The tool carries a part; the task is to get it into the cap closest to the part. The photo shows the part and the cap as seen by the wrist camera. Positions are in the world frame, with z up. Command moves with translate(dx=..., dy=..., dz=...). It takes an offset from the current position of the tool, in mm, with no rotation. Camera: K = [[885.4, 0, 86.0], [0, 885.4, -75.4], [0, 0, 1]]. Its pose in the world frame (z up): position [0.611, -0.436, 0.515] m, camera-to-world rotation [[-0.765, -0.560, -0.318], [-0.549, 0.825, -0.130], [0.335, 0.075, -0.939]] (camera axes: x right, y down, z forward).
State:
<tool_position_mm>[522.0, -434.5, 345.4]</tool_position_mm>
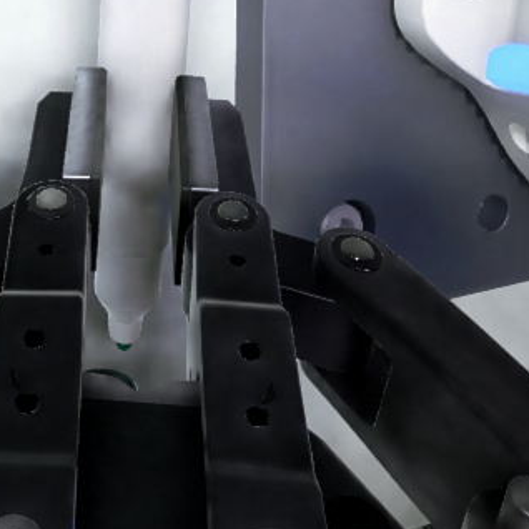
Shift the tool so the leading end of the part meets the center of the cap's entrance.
translate(dx=-2.1, dy=10.9, dz=-2.0)
